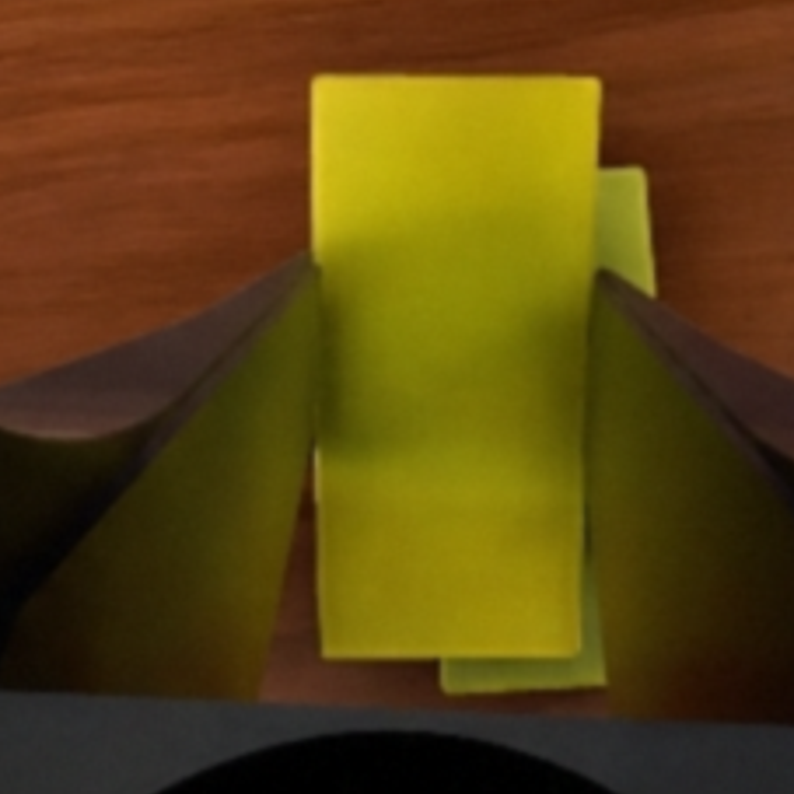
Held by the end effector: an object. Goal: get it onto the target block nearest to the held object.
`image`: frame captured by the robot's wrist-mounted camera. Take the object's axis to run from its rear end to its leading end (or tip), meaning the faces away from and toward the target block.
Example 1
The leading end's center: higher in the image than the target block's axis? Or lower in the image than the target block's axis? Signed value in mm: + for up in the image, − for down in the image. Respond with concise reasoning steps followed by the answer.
Leading end at [454, 376], target block at [547, 418]
Gap along the axis ≈ 7.3 mm
Pushed straight on, it lands at [458, 375]
Its miss has a component of 42.4 px up in the image
Scale that way ≈ 8.47 px/mm
Offset = 42.4 / 8.47 = 5.0 mm
=> 5.0
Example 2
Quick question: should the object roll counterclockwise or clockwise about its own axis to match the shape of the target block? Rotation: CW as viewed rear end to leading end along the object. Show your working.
Across its leading end, its midline runs from [452, 655] to [455, 125]
Matched to the target block, that would run from [467, 654] to [441, 125]
So it's rolled about 3° clockwise
=> Counterclockwise
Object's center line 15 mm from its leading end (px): [455, 377]
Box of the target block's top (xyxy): [414, 162, 693, 699]
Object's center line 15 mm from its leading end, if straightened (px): [444, 378]
